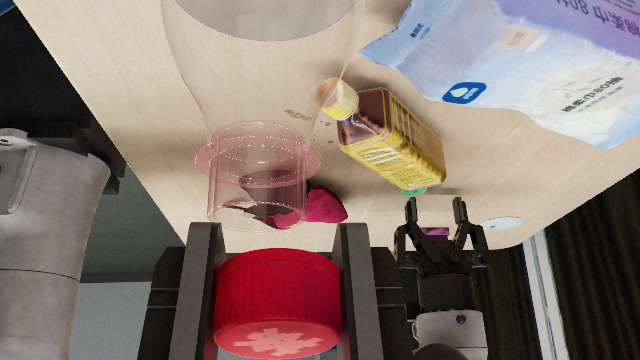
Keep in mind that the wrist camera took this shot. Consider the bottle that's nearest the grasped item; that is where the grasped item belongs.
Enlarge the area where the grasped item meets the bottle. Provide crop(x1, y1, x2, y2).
crop(170, 130, 400, 360)
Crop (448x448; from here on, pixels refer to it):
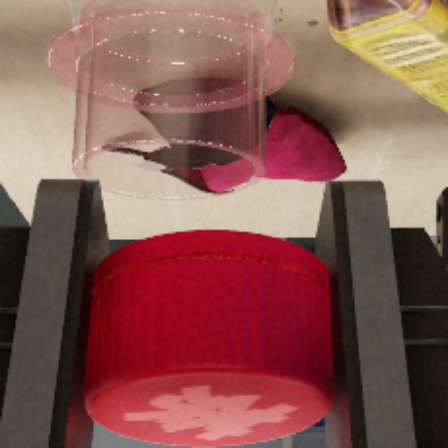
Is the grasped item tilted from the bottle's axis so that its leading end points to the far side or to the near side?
far side
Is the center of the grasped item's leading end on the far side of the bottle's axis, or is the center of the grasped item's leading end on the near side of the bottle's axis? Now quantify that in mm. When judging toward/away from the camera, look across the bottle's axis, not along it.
far side, 0.3 mm
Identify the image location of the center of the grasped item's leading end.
[212, 283]
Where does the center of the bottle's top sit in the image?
[170, 172]
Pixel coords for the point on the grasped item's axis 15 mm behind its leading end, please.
[210, 403]
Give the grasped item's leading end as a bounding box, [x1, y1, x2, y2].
[92, 228, 329, 328]
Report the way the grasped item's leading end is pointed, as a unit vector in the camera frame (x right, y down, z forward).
[-0.03, -0.82, 0.57]
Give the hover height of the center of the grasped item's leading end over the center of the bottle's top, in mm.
14.3 mm
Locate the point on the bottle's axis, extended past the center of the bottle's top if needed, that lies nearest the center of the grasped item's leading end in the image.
[167, 283]
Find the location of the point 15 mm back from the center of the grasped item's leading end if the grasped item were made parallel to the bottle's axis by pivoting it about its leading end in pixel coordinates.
[211, 409]
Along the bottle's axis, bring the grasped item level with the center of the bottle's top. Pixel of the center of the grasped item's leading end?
[212, 173]
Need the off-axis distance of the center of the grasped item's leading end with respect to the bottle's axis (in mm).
5.5 mm
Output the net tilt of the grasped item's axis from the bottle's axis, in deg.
12.6°
